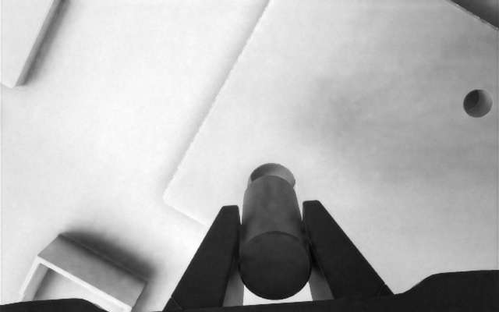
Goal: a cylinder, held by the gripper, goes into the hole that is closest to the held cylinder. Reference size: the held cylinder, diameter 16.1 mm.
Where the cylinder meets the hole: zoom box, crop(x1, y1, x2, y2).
crop(180, 110, 360, 290)
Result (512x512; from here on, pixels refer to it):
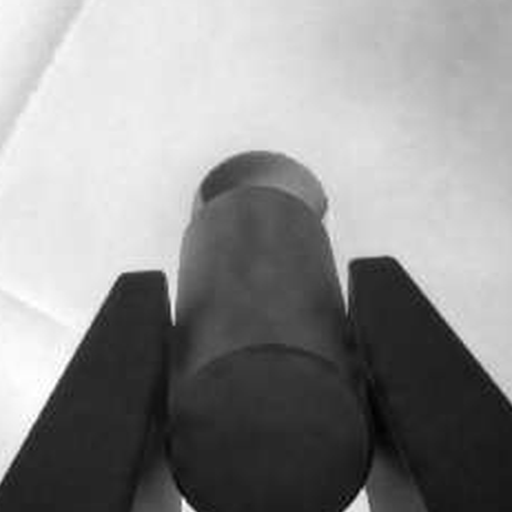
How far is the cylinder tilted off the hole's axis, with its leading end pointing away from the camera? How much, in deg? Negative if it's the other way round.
1
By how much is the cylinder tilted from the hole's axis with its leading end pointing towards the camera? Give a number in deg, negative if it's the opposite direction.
-1
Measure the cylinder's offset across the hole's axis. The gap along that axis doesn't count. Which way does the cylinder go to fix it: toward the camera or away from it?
Away from the camera, 3.2 mm.
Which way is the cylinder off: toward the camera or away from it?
Toward the camera, 3.2 mm.
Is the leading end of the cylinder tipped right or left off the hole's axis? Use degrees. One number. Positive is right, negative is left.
-4
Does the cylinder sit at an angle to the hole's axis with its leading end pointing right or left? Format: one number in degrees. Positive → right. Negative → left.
-4
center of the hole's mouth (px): [261, 218]
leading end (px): [255, 258]
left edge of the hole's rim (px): [192, 209]
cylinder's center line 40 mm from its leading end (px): [266, 400]
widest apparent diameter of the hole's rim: 139 px
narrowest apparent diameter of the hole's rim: 132 px
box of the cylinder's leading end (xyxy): [179, 184, 331, 330]
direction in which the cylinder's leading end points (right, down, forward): [0.01, -0.22, 0.98]
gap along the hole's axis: 25.7 mm
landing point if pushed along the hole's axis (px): [264, 193]
